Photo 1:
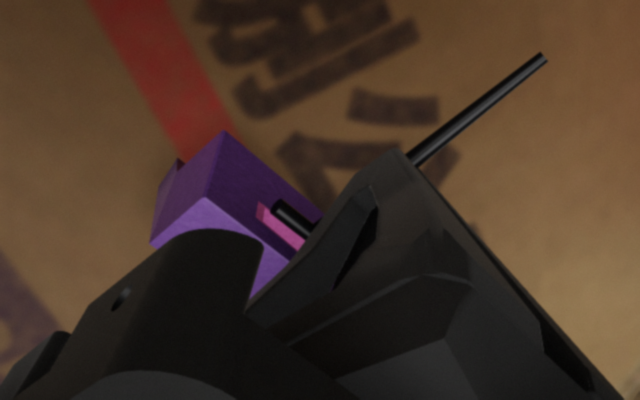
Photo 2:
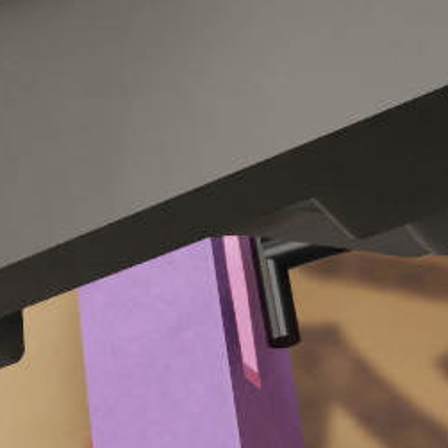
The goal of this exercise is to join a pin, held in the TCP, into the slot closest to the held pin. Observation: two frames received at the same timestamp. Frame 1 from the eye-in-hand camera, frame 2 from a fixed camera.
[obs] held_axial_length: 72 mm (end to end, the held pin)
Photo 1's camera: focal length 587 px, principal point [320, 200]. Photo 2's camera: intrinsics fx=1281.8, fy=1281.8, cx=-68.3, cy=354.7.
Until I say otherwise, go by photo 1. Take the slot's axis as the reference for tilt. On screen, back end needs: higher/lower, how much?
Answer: Lower, 1.9°
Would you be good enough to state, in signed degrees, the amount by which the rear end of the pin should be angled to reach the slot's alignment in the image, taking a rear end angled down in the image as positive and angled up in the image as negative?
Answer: +1.9°
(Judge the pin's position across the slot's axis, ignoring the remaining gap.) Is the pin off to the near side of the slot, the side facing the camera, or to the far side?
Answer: near
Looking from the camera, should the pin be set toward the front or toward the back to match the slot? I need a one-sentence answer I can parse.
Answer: It should be set toward the back.
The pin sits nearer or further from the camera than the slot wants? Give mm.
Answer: Nearer, 2.2 mm.
